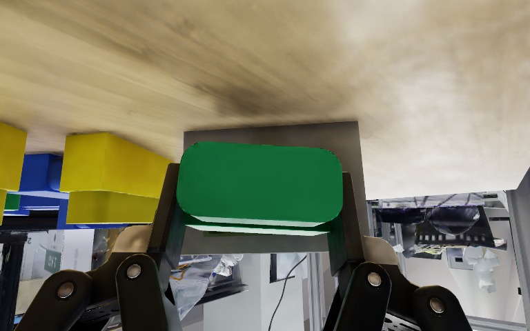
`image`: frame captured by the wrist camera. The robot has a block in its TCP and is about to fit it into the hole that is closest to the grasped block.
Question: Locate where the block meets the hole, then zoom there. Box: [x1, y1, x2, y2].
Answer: [150, 120, 360, 330]
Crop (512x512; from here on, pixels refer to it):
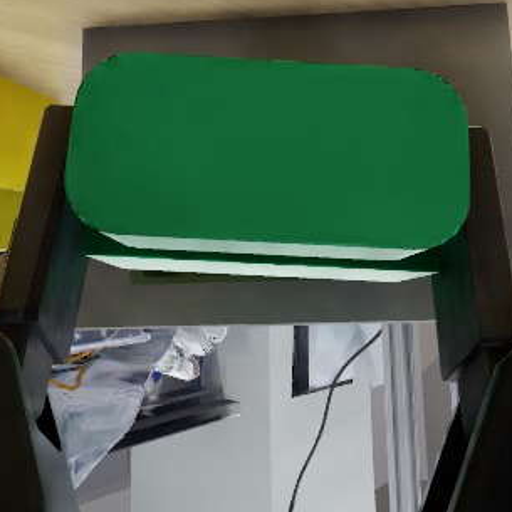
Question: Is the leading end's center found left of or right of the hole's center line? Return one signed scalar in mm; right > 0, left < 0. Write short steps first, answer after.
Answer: Leading end at (263, 205), hole at (267, 208)
Gap along the axis ≈ 13.9 mm
Pushed straight in, it lands at (270, 209)
Its miss has a component of 2.5 px right
Scale that way ≈ 3.95 px/mm
Offset = 2.5 / 3.95 = 0.6 mm
So: +0.6
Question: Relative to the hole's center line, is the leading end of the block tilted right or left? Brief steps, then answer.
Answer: Leading end at (263, 205)
50 mm back along its center line: (269, 159)
If it were straight, that would be at (227, 187)
The difference has a component of 41.6 px right
At about 6.19 px/mm, that's 41.6 / 6.19 = 6.7 mm
Its rear end leans asin(6.7 / 50) = 8° that way, so its leading end points left
So: Left
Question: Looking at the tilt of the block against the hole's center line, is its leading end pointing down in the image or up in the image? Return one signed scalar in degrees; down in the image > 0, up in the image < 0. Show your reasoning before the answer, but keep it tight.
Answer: Leading end at (263, 205)
50 mm back along its center line: (269, 159)
If it were straight, that would be at (227, 187)
The difference has a component of 28.1 px up in the image
At about 6.23 px/mm, that's 28.1 / 6.23 = 4.5 mm
Its rear end leans asin(4.5 / 50) = 5° that way, so its leading end points down in the image
So: +5
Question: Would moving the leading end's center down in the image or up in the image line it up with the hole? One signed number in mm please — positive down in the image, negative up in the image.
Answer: -0.1
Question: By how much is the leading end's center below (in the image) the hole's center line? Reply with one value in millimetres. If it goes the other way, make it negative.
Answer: +0.1
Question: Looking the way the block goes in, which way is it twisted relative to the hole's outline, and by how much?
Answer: Clockwise, 4°
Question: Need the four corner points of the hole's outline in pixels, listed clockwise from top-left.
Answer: (144, 151), (391, 140), (399, 270), (143, 277)
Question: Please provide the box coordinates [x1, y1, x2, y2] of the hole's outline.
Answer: [143, 140, 399, 277]
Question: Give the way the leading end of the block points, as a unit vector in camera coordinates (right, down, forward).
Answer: [-0.04, 0.29, 0.96]
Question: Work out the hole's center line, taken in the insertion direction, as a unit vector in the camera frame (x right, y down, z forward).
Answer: [0.09, 0.20, 0.98]
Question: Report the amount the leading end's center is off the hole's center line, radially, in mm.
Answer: 0.6 mm
